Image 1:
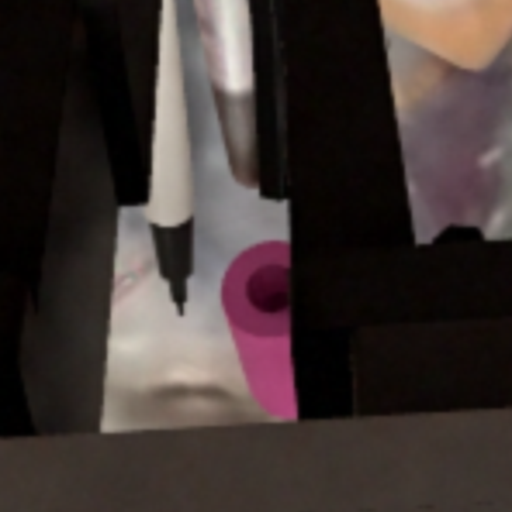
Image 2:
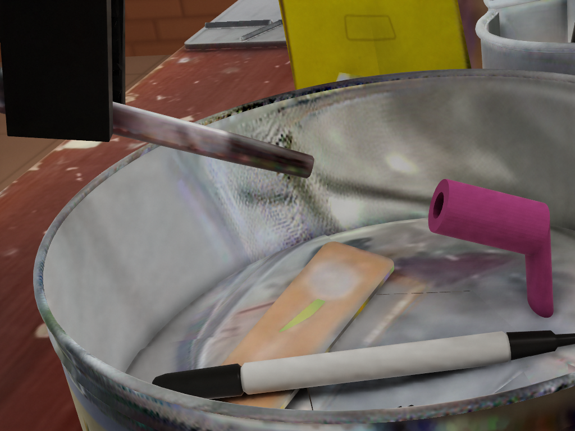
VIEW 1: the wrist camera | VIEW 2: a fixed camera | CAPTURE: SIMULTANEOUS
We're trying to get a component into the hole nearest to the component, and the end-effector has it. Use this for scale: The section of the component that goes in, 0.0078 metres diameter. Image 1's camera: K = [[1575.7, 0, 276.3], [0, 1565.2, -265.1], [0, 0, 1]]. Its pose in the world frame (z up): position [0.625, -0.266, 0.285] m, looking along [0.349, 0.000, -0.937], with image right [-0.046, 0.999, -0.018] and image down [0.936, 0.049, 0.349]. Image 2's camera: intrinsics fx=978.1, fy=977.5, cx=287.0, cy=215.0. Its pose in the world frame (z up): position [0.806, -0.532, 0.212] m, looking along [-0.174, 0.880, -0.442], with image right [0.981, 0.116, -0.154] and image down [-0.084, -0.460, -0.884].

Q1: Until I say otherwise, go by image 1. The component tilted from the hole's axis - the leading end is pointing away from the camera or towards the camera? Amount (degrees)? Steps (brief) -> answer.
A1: Leading end at (255, 169)
30 mm back along its center line: (238, 50)
If it were straight, that would be at (226, 54)
The difference has a component of 0.6 px away from the camera
At about 6.37 px/mm, that's 0.6 / 6.37 = 0.1 mm
Its rear end leans asin(0.1 / 30) = 0° that way
Final answer: 0°
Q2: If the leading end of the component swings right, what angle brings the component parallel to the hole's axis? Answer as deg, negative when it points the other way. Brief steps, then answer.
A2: Leading end at (255, 169)
30 mm back along its center line: (238, 50)
If it were straight, that would be at (226, 54)
The difference has a component of 12.3 px right
At about 7.64 px/mm, that's 12.3 / 7.64 = 1.6 mm
Its rear end leans asin(1.6 / 30) = 3° that way, so its leading end points left
Final answer: 3
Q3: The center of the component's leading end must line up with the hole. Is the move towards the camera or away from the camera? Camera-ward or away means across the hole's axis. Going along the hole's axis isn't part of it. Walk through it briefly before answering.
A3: Image 1: leading end at (255, 169), hole at (271, 288)
Image 2: leading end at (311, 167), hole at (438, 205)
Let g be the gap along the axis, d the offset away from image 1's camera, and s the offset to the right in image 1
s ≈ 2.2 mm
In image 1 it looks 16.4 mm out along the axis: 0.44 g + 0.9 d - 0.01 s = 16.4
In image 2 it looks 39.4 mm out along the axis: 0.95 g + 0.05 d + 0.3 s = 39.4
Solving: g = 40.9 mm, d = -1.7 mm
Final answer: Away
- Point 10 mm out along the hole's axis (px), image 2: (407, 198)
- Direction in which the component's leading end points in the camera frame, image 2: [0.97, 0.23, 0.11]
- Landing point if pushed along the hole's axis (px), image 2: (438, 198)
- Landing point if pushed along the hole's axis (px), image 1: (287, 294)
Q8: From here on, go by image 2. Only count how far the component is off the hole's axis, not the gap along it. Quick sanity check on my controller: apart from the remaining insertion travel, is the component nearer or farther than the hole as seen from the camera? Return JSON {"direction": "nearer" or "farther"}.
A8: {"direction": "farther"}
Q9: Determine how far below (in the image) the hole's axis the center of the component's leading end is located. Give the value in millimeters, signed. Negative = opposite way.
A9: -2.1
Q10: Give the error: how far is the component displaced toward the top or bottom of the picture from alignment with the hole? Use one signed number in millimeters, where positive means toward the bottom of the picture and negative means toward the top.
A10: -2.1 mm
